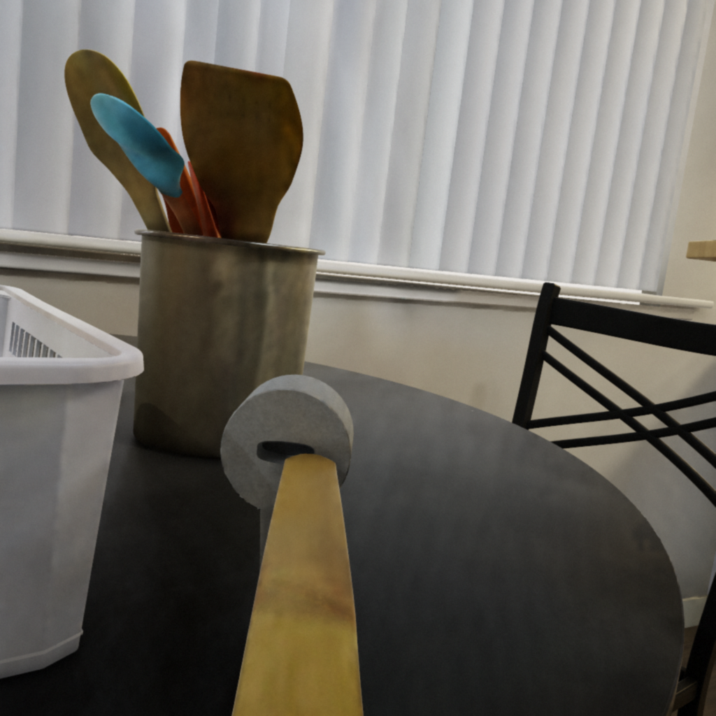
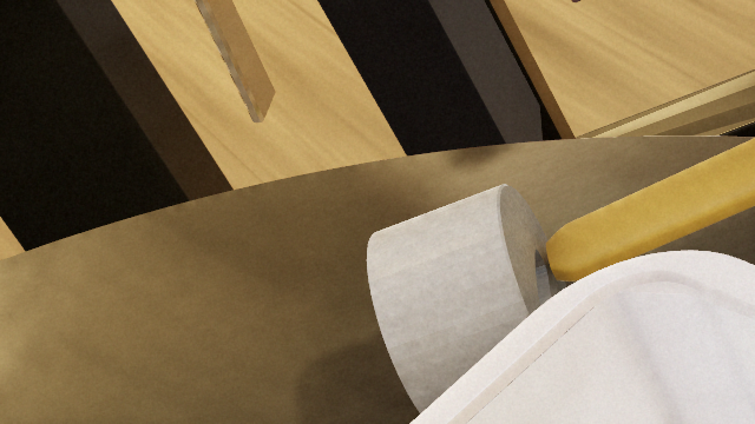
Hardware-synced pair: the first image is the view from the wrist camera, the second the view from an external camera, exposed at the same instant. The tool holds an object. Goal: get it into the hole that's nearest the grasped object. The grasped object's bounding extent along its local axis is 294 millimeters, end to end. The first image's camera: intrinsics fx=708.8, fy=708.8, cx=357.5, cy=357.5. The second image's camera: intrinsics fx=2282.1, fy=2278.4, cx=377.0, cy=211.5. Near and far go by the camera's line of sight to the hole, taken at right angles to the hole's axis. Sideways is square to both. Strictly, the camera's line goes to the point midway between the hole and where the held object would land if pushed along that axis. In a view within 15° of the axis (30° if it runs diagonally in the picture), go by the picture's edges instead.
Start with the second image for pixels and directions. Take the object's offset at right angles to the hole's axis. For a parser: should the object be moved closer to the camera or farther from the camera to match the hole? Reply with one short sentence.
It should be moved closer to the camera.

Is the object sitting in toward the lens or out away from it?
out

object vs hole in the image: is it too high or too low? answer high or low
high

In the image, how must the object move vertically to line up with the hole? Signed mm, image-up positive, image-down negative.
-4.8 mm

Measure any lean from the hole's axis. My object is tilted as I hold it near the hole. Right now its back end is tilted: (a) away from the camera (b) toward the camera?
a

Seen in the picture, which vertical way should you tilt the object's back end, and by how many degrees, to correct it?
Down, 2°

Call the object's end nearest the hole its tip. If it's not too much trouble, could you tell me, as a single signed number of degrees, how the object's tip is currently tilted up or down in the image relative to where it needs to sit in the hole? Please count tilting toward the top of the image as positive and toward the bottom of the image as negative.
-2°

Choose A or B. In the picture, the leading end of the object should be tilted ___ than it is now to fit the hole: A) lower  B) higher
B
